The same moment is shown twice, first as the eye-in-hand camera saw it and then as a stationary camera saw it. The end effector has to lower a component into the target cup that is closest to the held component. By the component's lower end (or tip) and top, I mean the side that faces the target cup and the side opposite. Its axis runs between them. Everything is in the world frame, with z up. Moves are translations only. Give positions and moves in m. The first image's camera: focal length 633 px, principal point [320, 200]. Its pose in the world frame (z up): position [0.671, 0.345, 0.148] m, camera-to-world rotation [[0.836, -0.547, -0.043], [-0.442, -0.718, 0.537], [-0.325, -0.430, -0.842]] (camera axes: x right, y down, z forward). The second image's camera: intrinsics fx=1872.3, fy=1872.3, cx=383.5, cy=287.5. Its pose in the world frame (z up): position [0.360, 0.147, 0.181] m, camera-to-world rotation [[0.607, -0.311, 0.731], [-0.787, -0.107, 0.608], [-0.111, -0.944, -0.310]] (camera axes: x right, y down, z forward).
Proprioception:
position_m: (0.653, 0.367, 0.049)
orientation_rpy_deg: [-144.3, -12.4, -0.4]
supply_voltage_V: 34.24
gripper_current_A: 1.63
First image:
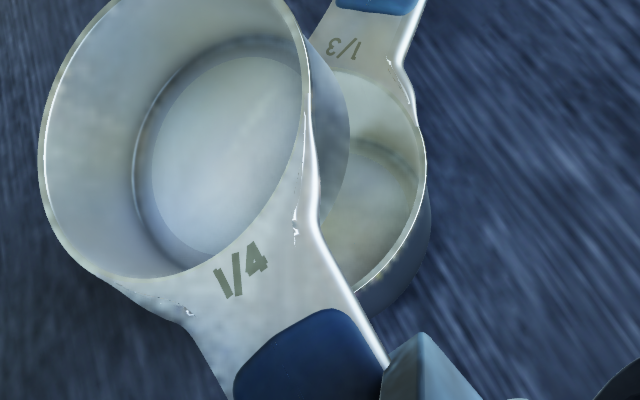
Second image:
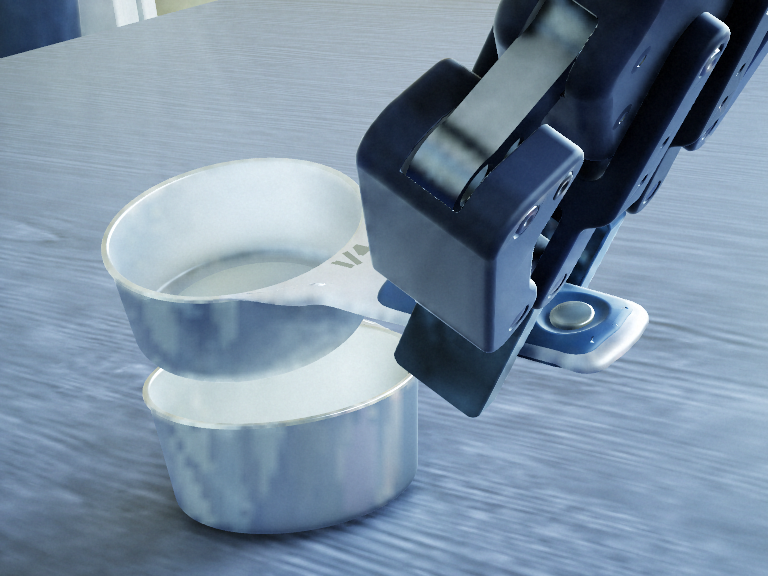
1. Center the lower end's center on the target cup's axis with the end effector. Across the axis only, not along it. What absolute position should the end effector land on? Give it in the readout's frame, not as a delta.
(0.658, 0.365, 0.049)
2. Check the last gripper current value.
1.63 A
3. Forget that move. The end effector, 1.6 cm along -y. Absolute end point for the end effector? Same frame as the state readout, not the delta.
(0.653, 0.351, 0.049)
